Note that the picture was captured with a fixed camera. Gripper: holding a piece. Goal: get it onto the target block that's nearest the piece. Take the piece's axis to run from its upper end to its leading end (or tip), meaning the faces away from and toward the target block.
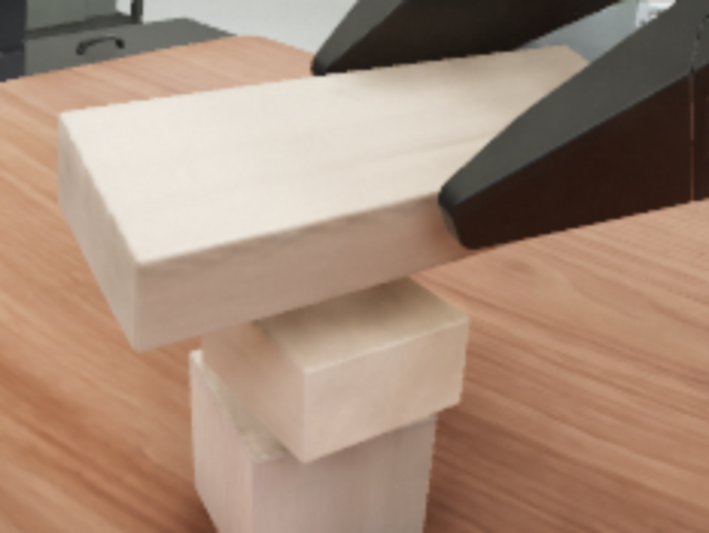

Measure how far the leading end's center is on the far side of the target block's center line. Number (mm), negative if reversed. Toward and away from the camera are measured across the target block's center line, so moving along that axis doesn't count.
7.4
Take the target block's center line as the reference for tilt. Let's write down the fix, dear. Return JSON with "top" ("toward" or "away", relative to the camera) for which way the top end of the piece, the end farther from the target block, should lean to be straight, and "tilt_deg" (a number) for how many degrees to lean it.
{"top": "away", "tilt_deg": 13}
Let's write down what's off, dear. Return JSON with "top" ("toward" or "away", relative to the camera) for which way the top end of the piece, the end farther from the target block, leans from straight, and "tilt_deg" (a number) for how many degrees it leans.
{"top": "toward", "tilt_deg": 13}
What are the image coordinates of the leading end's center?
(384, 205)
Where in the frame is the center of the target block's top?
(332, 294)
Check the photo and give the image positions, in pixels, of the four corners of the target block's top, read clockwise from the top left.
(195, 268), (356, 234), (475, 317), (302, 372)
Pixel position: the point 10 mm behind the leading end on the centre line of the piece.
(398, 149)
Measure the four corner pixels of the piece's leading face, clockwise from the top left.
(55, 202), (542, 110), (652, 201), (135, 357)
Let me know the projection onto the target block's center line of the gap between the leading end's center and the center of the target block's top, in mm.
11.4 mm
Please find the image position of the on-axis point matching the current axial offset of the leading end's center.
(338, 222)
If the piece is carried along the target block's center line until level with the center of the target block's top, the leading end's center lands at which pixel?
(377, 274)
